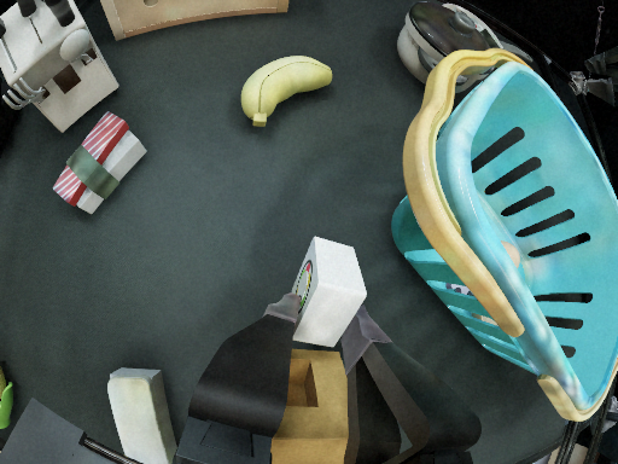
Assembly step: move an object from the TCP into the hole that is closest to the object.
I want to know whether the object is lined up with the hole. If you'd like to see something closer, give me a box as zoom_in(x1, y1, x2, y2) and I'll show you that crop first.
zoom_in(160, 210, 380, 430)
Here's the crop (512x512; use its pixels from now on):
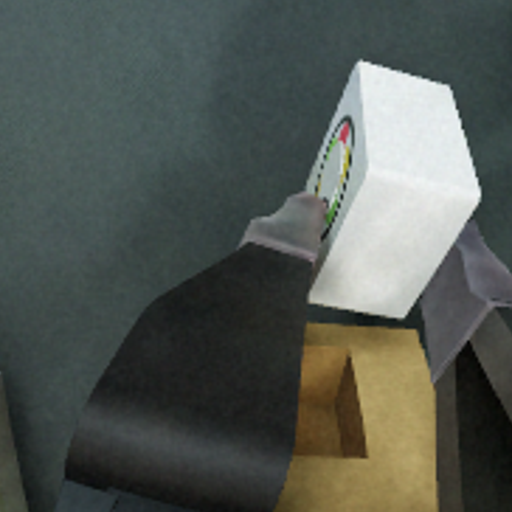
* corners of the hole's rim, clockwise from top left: (263, 340), (350, 348), (369, 458), (265, 453)
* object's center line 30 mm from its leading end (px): (400, 149)
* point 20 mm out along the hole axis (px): (326, 335)
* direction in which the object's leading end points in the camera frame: [-0.33, 0.83, 0.46]
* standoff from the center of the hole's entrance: 3.59 cm
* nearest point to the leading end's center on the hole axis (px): (339, 278)
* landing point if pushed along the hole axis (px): (323, 364)
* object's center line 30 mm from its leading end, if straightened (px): (377, 128)
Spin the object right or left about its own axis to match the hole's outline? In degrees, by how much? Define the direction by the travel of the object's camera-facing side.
right, 1°
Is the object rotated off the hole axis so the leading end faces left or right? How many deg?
left, 10°
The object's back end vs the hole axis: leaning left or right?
right
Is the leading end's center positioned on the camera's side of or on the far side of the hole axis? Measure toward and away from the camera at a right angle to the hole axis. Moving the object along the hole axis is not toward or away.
far side
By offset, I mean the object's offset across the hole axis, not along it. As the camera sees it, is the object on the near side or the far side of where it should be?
the far side
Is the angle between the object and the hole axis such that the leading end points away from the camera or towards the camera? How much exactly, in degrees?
away, 12°
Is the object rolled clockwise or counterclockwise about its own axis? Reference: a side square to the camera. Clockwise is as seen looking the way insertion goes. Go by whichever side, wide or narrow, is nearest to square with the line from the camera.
counterclockwise
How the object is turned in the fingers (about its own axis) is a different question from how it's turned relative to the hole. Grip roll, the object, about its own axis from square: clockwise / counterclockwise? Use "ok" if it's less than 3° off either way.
counterclockwise
